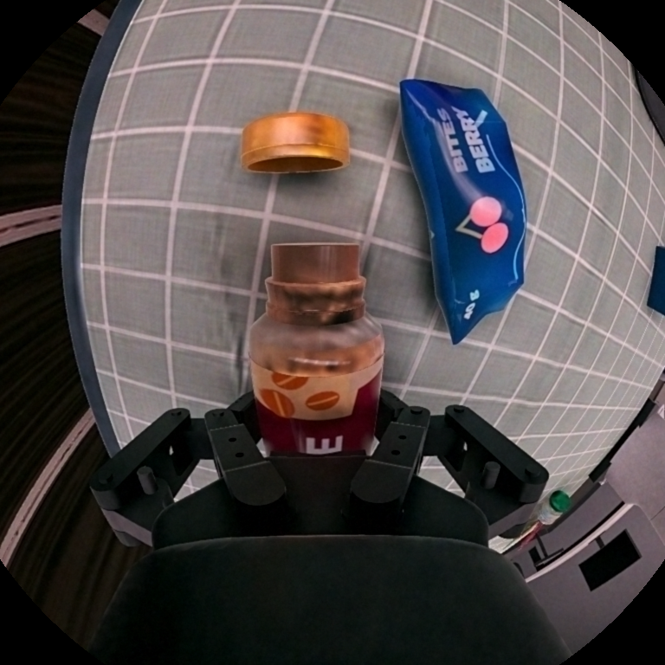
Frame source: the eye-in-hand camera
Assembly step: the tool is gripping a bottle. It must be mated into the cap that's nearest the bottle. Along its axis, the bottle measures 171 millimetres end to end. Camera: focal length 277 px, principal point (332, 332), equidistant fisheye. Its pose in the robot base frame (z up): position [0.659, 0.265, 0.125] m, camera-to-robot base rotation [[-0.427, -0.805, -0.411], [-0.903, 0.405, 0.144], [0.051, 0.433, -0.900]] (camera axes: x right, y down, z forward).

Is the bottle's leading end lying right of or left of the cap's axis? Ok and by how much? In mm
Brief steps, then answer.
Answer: Leading end at (315, 243), cap at (295, 165)
Gap along the axis ≈ 29.3 mm
Pushed straight in, it lands at (314, 165)
Its miss has a component of 19.0 px right
Scale that way ≈ 2.83 px/mm
Offset = 19.0 / 2.83 = 6.7 mm
Answer: Right, 6.7 mm

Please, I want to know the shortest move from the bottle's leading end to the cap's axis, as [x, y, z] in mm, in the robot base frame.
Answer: [2.8, 6.0, 2.0]

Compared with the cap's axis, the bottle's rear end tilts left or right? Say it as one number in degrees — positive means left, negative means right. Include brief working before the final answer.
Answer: Leading end at (315, 243)
50 mm back along its center line: (316, 366)
If it were straight, that would be at (318, 360)
The difference has a component of 2.3 px left
At about 2.34 px/mm, that's 2.3 / 2.34 = 1.0 mm
Its rear end leans asin(1.0 / 50) = 1° that way, so its leading end points right
Answer: 1

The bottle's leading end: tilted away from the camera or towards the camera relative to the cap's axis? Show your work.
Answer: Leading end at (315, 243)
50 mm back along its center line: (316, 366)
If it were straight, that would be at (318, 360)
The difference has a component of 5.8 px towards the camera
At about 1.22 px/mm, that's 5.8 / 1.22 = 4.8 mm
Its rear end leans asin(4.8 / 50) = 6° that way, so its leading end points away from the camera
Answer: Away

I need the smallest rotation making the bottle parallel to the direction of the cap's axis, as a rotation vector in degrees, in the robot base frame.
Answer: [-2, -5, 1]

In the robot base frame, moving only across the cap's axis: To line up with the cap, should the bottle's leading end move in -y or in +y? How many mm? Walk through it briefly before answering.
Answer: Move right ≈ -6.7 mm, along [-0.42, -0.90, -0.04]
Move away from the camera ≈ -1.7 mm, along [0.01, 0.04, -1.00]
y: -6.7 × -0.9 + -1.7 × 0.04 = 6.0 mm
Answer: +y, 6.0 mm
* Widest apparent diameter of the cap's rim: 96 px
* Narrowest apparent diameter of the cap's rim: 15 px
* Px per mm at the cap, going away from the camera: 0.5
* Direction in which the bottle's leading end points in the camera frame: [0.01, -0.94, -0.33]
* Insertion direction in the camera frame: [0.00, -0.91, -0.42]
